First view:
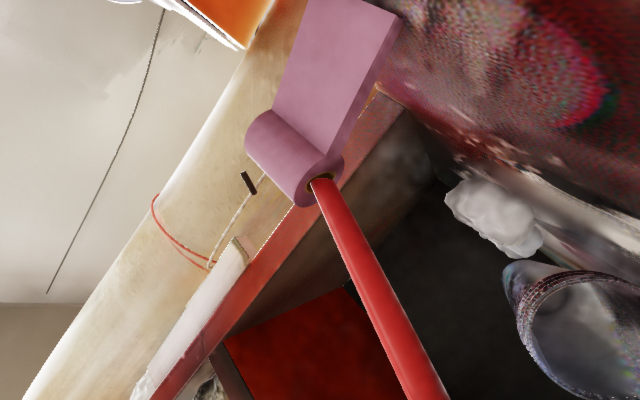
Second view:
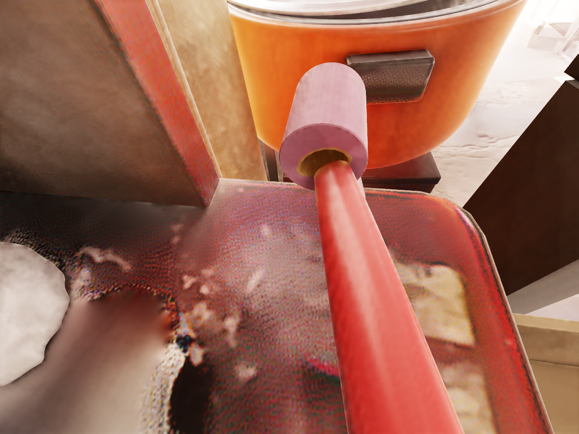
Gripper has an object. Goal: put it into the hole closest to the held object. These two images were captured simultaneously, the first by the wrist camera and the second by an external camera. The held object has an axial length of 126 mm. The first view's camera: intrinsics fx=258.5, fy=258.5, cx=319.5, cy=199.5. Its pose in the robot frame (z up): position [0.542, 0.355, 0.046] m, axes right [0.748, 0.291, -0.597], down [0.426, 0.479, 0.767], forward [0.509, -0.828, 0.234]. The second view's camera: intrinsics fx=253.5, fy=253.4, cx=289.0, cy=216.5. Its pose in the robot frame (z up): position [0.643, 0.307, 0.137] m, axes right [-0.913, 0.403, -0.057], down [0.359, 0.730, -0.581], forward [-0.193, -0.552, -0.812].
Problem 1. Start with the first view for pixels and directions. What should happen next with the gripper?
Swing the object's rear end 17° up in the image and 6° away from the camera, pivoting on its leading end. Shift the object 3.6 mm away from the camera. Then guide it straight in.
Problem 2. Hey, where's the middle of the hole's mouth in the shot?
[320, 182]
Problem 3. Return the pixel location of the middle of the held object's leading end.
[321, 181]
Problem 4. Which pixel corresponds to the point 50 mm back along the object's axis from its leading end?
[369, 277]
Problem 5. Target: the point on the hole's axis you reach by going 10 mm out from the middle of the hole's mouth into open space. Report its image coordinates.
[333, 194]
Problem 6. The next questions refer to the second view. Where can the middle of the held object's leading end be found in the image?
[330, 169]
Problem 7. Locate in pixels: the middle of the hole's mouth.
[322, 162]
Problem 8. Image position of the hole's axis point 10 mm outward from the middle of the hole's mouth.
[319, 181]
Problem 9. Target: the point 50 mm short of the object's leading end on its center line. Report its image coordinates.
[357, 274]
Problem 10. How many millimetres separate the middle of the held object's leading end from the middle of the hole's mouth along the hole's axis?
1.9 mm
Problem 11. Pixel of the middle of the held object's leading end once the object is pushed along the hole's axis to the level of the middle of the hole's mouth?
[330, 165]
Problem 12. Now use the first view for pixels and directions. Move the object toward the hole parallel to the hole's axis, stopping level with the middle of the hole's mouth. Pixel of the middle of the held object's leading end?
[318, 179]
